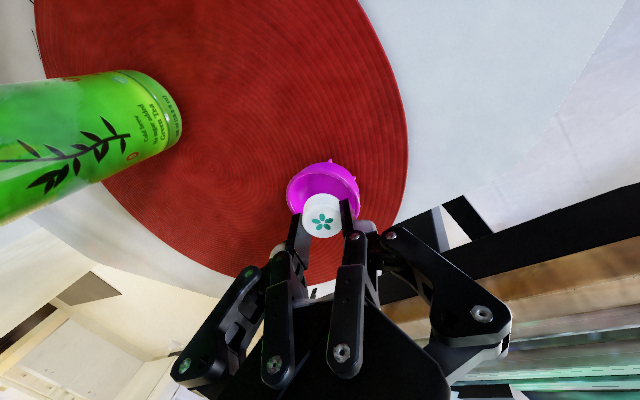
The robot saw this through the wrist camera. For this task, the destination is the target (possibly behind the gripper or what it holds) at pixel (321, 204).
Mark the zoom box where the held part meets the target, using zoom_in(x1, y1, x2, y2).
zoom_in(240, 140, 390, 290)
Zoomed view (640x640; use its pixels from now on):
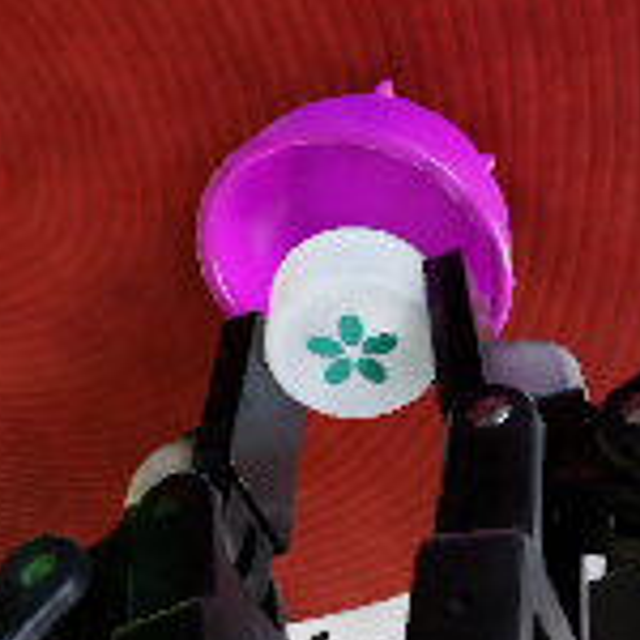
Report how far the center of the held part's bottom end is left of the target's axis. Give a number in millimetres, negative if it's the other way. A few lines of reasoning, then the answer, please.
Leading end at (355, 297), target at (347, 273)
Gap along the axis ≈ 5.7 mm
Pushed straight in, it lands at (363, 278)
Its miss has a component of 17.0 px right
Scale that way ≈ 5.48 px/mm
Offset = 17.0 / 5.48 = 3.1 mm
=> -3.1
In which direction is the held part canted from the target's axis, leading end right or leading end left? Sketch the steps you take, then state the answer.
Leading end at (355, 297)
10 mm back along its center line: (354, 331)
If it were straight, that would be at (340, 331)
The difference has a component of 12.0 px right
At about 5.9 px/mm, that's 12.0 / 5.9 = 2.0 mm
Its rear end leans asin(2.0 / 10) = 12° that way, so its leading end points left
=> left
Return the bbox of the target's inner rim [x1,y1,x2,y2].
[209, 143, 492, 385]
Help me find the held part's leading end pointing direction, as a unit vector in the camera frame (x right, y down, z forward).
[0.03, -0.53, 0.84]
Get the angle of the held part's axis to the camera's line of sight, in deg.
35
